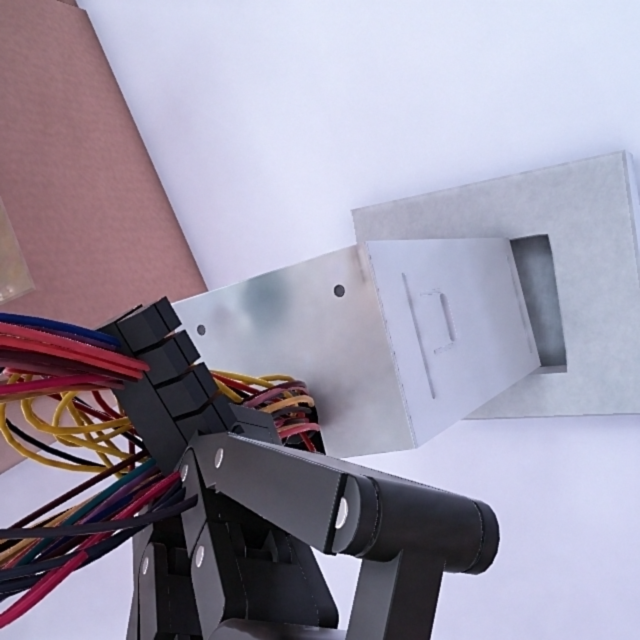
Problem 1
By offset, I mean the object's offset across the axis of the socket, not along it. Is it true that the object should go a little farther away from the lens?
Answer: No

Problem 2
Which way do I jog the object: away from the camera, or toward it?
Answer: toward

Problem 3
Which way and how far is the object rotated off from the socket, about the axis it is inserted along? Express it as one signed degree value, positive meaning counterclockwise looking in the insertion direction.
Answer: +6°

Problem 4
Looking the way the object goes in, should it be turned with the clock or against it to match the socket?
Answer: With it
